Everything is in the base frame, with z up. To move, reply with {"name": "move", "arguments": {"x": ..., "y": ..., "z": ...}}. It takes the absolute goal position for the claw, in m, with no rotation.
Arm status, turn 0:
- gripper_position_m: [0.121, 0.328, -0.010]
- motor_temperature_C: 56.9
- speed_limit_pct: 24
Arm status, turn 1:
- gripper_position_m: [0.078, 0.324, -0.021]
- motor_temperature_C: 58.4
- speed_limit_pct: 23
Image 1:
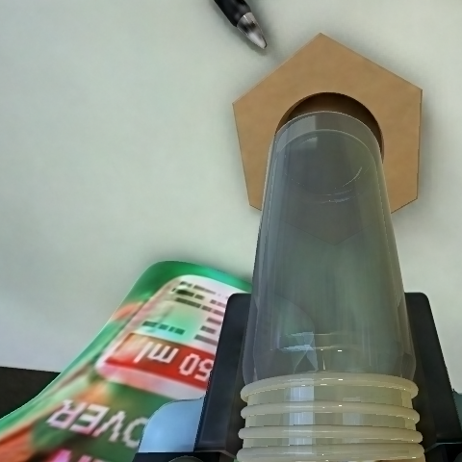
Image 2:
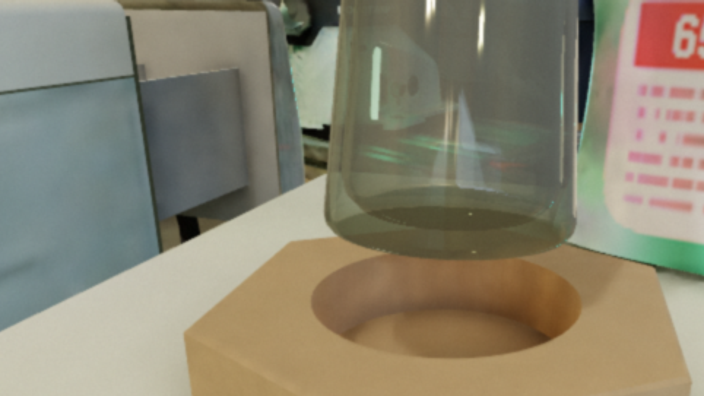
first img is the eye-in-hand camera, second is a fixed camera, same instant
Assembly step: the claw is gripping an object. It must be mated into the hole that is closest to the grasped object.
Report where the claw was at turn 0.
[0.121, 0.328, -0.010]
